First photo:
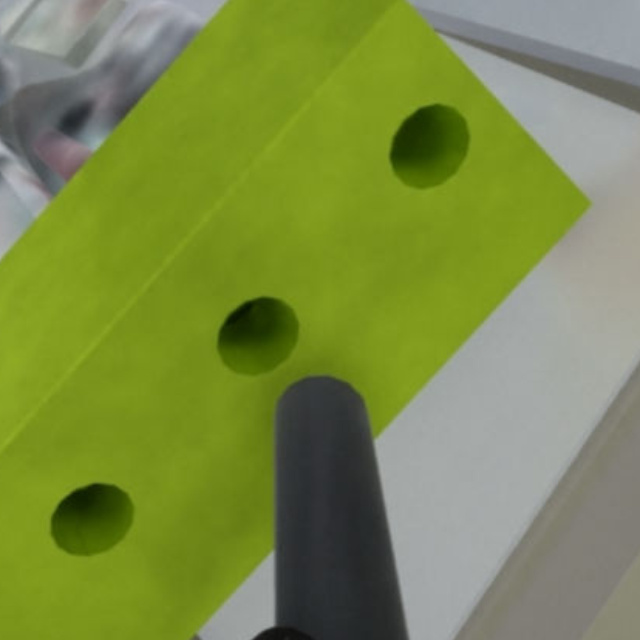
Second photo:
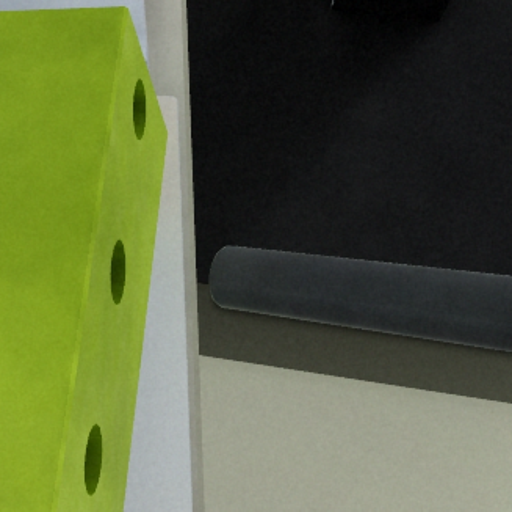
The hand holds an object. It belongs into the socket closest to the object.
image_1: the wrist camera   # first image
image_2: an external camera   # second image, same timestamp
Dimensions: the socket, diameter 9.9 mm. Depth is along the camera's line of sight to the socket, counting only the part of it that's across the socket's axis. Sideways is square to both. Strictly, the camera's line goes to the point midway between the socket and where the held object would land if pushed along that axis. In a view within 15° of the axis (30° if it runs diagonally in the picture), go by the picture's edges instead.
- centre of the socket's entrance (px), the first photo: (258, 336)
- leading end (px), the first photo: (320, 413)
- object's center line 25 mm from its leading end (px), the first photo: (336, 582)
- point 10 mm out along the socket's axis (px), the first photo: (295, 383)
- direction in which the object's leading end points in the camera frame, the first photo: [0.12, -0.27, 0.96]
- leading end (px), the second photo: (223, 275)
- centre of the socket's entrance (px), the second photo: (118, 272)
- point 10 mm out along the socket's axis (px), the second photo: (184, 274)
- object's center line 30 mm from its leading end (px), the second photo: (428, 302)
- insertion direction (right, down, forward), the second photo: [-0.95, -0.03, 0.30]
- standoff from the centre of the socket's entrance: 15.6 mm
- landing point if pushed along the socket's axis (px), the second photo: (118, 271)
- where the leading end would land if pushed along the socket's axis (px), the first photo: (260, 336)
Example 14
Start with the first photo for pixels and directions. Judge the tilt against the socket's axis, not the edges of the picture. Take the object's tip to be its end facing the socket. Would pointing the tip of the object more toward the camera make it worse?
No
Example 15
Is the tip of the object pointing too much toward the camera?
No
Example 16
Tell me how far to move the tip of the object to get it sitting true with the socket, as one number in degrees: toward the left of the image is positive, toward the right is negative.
16°
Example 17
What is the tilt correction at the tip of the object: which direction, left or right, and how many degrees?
Left, 16°
